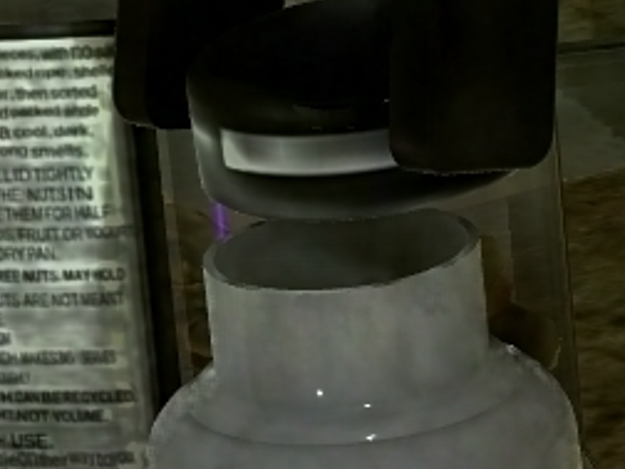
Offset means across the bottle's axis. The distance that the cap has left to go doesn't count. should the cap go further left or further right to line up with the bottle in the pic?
further left

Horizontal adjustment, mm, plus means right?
-4.7 mm

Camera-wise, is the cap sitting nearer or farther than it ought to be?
farther

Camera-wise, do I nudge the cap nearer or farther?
nearer

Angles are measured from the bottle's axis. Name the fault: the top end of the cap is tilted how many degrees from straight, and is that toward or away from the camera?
2 degrees toward the camera

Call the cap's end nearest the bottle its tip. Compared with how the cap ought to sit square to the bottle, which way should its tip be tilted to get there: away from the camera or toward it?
Toward it

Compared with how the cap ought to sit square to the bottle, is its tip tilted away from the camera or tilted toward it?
Away from the camera

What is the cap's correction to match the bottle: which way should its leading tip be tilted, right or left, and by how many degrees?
Left, 3 degrees

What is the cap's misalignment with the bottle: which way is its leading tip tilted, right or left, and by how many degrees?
Right, 3 degrees
